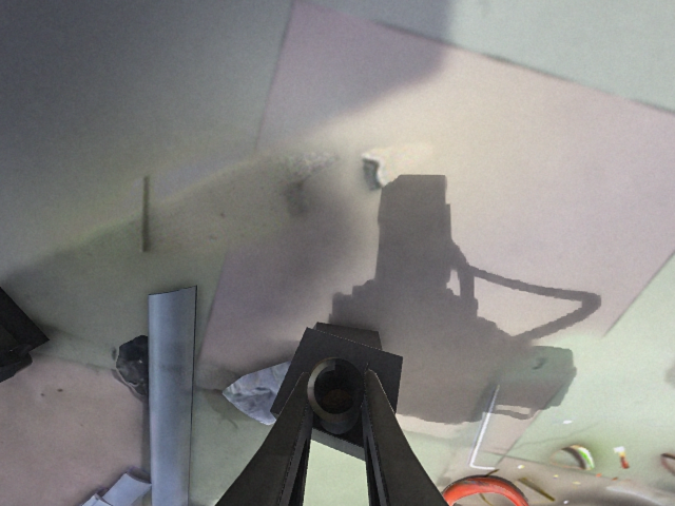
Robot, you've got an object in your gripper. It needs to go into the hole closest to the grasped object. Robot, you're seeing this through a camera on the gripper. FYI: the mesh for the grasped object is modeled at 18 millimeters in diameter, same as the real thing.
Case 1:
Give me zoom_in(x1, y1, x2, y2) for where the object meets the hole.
zoom_in(220, 316, 410, 506)
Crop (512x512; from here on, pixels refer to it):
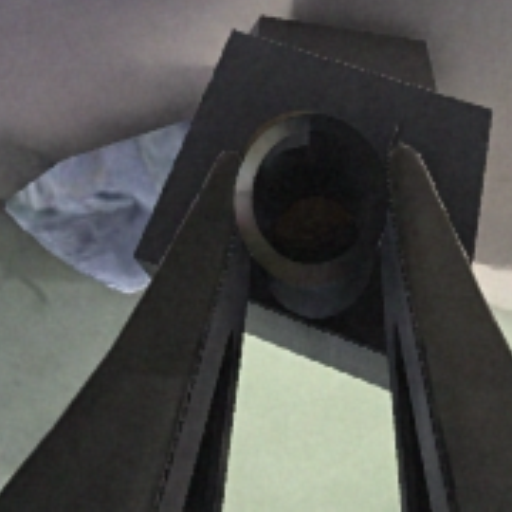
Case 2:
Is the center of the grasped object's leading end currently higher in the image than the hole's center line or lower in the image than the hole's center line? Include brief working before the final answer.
Leading end at [316, 247], hole at [300, 175]
Gap along the axis ≈ 1.7 mm
Pushed straight in, it lands at [316, 249]
Its miss has a component of 74.5 px down in the image
Scale that way ≈ 6.79 px/mm
Offset = 74.5 / 6.79 = 11.0 mm
=> lower
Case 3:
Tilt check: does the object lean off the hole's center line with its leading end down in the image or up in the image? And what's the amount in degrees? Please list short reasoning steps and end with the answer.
Leading end at [316, 247]
30 mm back along its center line: [312, 203]
If it were straight, that would be at [321, 188]
The difference has a component of 14.9 px down in the image
At about 8.9 px/mm, that's 14.9 / 8.9 = 1.7 mm
Its back end leans asin(1.7 / 30) = 3° that way, so its leading end points up in the image
=> 3° up
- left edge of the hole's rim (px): [244, 174]
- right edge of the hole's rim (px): [356, 175]
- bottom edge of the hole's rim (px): [299, 239]
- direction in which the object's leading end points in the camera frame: [0.02, 0.65, 0.76]
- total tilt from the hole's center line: 4°
